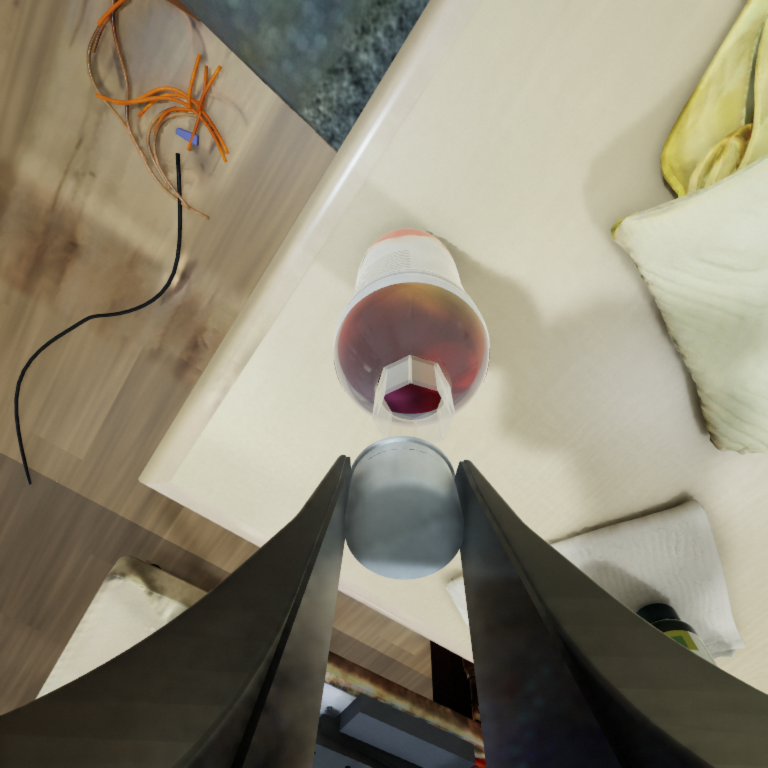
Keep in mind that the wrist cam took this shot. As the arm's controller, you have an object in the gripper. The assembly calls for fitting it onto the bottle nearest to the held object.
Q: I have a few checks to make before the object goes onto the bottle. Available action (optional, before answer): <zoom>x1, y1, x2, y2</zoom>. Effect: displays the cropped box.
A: <zoom>270, 290, 550, 570</zoom>
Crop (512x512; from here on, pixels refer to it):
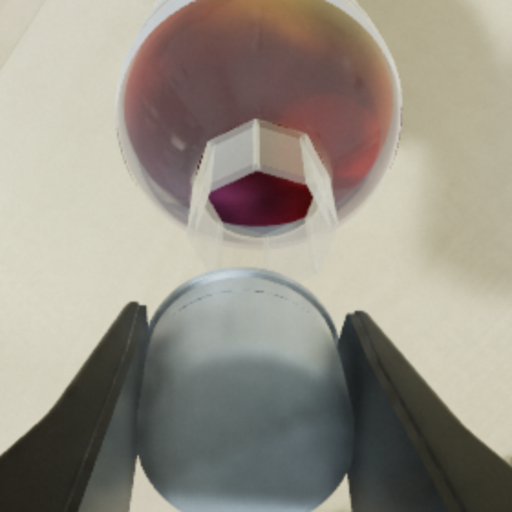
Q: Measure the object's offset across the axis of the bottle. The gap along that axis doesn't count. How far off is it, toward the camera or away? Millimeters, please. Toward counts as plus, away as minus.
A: -14 mm
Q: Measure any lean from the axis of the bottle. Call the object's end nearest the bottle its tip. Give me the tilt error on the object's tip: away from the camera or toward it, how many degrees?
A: Away from the camera, 6°
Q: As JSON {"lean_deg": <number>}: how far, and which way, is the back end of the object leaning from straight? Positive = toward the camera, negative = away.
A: {"lean_deg": 6}
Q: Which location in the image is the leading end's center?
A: (241, 355)
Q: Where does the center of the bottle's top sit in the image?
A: (261, 231)
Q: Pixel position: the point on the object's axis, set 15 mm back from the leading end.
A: (242, 408)
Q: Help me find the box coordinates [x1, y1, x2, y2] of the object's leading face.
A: [143, 265, 340, 438]
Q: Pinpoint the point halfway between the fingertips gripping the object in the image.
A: (237, 322)
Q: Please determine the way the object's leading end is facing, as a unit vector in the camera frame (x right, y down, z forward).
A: [0.02, -0.33, 0.94]
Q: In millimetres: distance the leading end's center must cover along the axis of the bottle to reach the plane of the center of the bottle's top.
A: 16 mm
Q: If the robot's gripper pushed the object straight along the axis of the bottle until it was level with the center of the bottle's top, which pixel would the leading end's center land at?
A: (242, 300)
